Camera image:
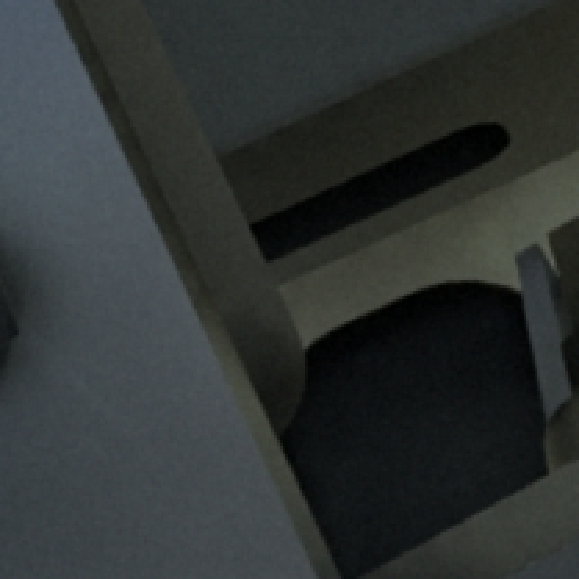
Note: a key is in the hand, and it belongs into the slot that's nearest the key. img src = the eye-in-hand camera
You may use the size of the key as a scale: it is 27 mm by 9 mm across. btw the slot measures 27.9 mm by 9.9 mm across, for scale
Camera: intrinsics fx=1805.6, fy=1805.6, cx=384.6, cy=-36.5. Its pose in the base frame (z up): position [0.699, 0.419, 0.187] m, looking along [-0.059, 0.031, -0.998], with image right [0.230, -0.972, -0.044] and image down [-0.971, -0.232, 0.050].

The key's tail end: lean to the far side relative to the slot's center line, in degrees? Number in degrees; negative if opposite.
-5

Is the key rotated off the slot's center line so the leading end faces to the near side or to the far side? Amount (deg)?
5 deg to the far side

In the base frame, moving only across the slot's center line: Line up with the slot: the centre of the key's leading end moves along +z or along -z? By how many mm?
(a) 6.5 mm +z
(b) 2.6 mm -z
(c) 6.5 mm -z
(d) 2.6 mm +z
a

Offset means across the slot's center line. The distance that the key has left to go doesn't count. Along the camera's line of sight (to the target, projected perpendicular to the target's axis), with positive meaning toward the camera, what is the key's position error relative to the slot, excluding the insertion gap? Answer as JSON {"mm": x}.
{"mm": -7.6}

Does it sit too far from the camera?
Yes.

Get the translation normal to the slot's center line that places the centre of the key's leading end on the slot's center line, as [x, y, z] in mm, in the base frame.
[3.8, 0.8, 6.5]

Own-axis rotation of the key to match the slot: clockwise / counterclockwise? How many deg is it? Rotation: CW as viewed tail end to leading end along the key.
3 deg counterclockwise

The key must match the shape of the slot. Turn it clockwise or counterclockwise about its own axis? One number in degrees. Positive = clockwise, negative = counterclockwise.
-3

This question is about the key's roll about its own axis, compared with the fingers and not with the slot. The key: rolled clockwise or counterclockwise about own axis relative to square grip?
clockwise

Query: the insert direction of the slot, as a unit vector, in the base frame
[0.69, 0.54, -0.48]
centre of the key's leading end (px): [383, 313]
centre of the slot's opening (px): [349, 203]
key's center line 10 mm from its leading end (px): [427, 424]
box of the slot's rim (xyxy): [188, 123, 510, 278]
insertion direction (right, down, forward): [-0.35, -0.82, 0.45]
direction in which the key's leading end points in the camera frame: [-0.35, -0.78, 0.52]

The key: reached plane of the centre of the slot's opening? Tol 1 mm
no
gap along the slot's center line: 7.2 mm
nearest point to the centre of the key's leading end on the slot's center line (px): [380, 283]
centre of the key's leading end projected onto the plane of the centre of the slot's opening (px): [353, 235]
